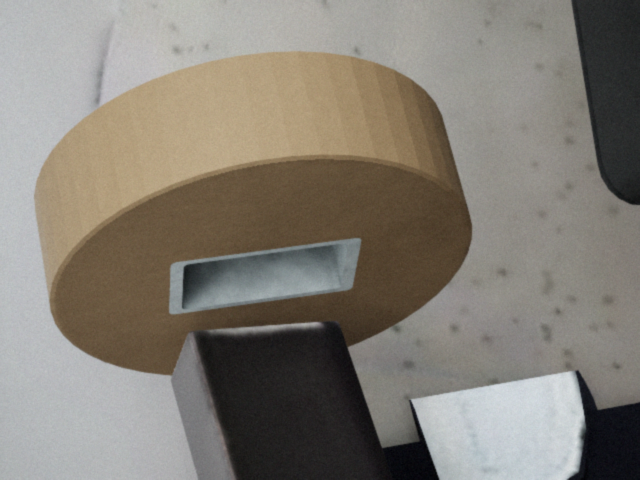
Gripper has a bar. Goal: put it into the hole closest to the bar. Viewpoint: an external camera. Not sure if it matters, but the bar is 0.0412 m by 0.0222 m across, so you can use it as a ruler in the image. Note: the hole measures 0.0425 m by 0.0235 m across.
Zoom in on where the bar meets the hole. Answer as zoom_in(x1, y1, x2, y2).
zoom_in(120, 130, 470, 480)
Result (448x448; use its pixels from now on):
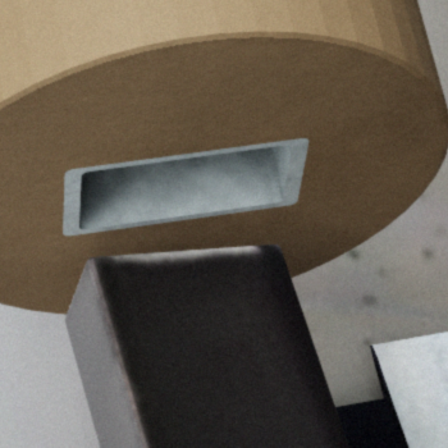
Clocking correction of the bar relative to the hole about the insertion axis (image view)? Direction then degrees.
CCW 12.8 deg
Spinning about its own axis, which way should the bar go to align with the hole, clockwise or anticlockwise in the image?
It should go anticlockwise.
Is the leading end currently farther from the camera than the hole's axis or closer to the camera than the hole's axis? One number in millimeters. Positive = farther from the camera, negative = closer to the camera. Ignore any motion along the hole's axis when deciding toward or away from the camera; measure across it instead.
7.8
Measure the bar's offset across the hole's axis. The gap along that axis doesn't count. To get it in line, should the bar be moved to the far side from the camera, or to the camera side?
To the camera side, 7.8 mm.
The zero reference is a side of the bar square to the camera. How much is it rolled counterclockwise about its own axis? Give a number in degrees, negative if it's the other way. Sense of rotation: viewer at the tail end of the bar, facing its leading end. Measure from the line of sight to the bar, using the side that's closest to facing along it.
-23.9
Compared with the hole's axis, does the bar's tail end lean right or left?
right
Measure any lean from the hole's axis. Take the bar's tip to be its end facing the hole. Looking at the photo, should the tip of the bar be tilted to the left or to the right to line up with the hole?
To the right.
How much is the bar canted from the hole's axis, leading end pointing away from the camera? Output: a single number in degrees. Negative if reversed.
5.0
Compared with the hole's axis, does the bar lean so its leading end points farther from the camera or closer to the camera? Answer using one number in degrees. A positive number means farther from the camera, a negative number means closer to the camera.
5.0
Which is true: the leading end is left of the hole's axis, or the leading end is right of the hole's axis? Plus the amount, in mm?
6.4 mm left
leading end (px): [171, 280]
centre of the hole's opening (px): [184, 187]
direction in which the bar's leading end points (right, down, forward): [-0.27, -0.78, 0.56]
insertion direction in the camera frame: [-0.20, -0.85, 0.49]
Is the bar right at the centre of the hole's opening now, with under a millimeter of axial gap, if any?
no
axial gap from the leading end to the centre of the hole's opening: 15.8 mm
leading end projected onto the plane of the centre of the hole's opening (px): [157, 212]
